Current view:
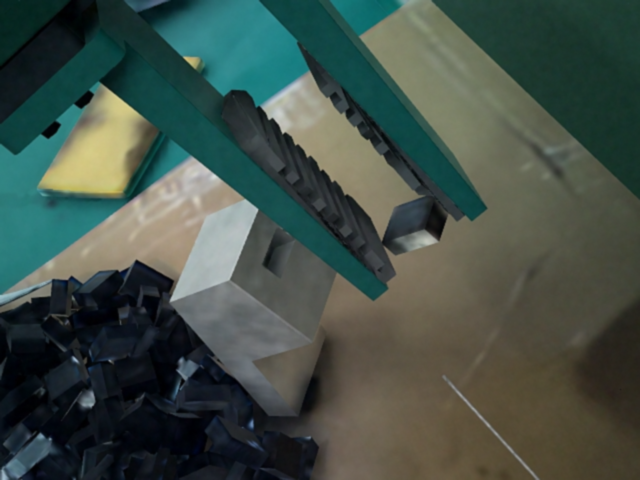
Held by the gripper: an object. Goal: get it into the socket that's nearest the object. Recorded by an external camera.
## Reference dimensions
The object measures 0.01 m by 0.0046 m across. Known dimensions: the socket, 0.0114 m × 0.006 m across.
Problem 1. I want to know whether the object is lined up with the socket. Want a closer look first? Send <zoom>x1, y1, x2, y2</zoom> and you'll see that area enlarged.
<zoom>220, 130, 470, 380</zoom>
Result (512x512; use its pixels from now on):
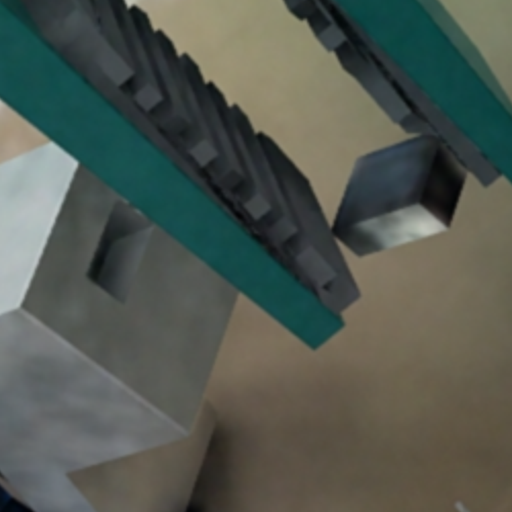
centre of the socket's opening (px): (120, 250)
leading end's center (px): (358, 207)
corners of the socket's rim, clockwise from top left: (117, 196), (154, 225), (123, 305), (85, 276)
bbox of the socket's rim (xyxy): [85, 196, 154, 305]
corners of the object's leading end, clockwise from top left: (356, 157), (385, 182), (359, 257), (329, 232)
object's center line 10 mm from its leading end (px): (425, 184)
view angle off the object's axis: 47°
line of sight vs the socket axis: 42°
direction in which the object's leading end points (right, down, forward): [-0.66, 0.23, 0.72]
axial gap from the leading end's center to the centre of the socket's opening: 35.0 mm
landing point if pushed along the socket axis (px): (147, 283)
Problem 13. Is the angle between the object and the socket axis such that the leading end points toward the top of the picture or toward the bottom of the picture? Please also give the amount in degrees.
up, 1°
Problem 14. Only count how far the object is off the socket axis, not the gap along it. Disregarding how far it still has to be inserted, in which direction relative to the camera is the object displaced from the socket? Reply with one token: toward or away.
away
